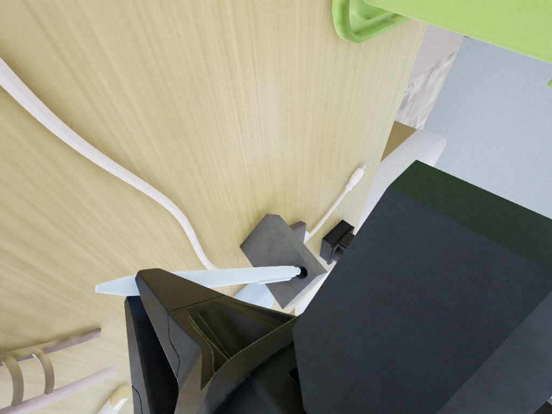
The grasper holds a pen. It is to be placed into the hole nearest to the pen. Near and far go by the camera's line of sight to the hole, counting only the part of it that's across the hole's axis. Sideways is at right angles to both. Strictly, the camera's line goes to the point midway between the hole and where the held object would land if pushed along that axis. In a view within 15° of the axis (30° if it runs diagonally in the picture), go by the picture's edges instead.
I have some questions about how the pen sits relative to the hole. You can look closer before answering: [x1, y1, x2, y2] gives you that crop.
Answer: [250, 220, 350, 320]
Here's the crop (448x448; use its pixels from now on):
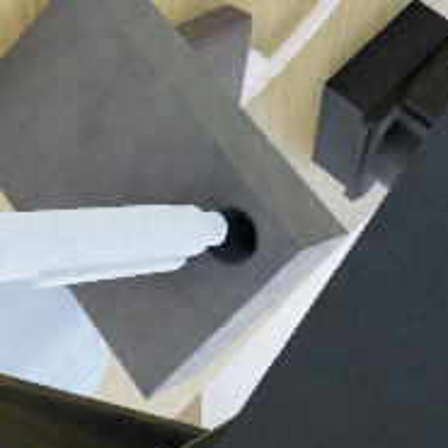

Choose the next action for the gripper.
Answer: Swing the pen's rear end 6° toward the bottom of the picture and 4° to the near side, pivoting on its leading end. Move the pen 2.3 mm toward the bottom of the picture and 2.3 mm to the near side. Then push it straight in.

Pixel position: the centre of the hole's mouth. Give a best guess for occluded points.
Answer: (230, 236)

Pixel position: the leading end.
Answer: (213, 228)

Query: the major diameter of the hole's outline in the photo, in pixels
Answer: 60 px

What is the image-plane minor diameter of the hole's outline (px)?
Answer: 51 px

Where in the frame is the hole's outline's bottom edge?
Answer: (239, 265)

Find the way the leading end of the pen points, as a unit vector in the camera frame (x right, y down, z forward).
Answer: [0.61, 0.15, 0.78]

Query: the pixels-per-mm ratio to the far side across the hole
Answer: 4.6

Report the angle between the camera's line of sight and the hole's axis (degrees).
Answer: 28°

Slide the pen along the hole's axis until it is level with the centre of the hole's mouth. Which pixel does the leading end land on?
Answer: (216, 227)
